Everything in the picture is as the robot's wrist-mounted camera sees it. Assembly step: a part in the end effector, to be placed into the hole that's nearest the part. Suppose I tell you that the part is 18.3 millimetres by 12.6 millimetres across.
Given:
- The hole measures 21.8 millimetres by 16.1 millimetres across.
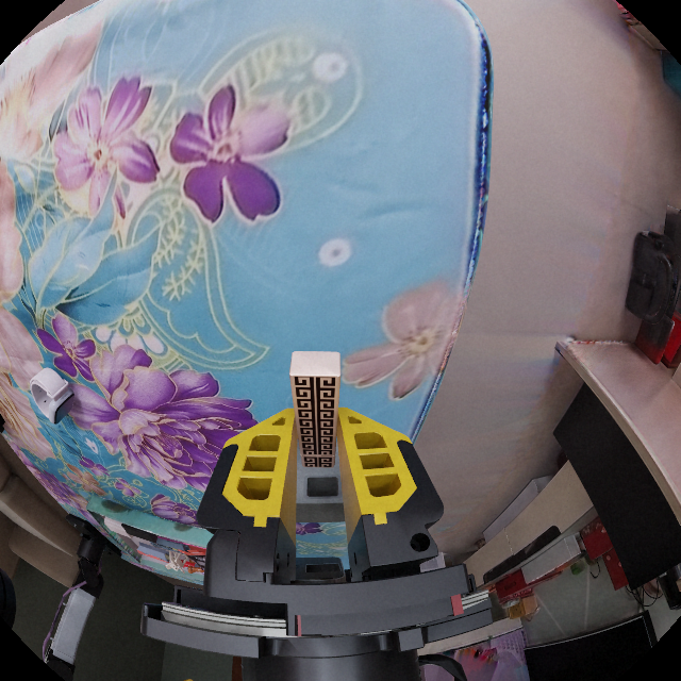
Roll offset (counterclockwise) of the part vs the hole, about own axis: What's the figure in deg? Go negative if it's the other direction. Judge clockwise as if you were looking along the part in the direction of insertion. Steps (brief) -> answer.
Across its leading end, its midline runs from (302, 458) to (333, 459)
Matched to the hole, that would run from (302, 458) to (333, 458)
So it's rolled about 1° clockwise
Answer: -1
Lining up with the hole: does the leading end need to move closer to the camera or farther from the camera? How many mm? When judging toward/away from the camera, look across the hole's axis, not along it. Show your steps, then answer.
Leading end at (318, 458), hole at (322, 486)
Gap along the axis ≈ 45.5 mm
Pushed straight in, it lands at (320, 495)
Its miss has a component of 8.9 px closer to the camera
Scale that way ≈ 1.22 px/mm
Offset = 8.9 / 1.22 = 7.3 mm
Answer: farther, 7.3 mm
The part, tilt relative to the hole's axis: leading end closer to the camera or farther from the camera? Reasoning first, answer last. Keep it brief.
If it were straight, the part would be seen about 35° from end-on
It's seen about 25° from end-on
Its back end leans 35 - 25 = 10° closer to the camera, so its leading end points farther from the camera
Answer: farther
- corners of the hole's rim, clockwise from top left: (307, 477), (337, 476), (338, 496), (306, 496)
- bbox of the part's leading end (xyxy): [302, 448, 333, 468]
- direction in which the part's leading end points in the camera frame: [-0.04, 0.74, 0.67]
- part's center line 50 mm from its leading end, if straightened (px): (315, 395)
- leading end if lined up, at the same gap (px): (320, 448)
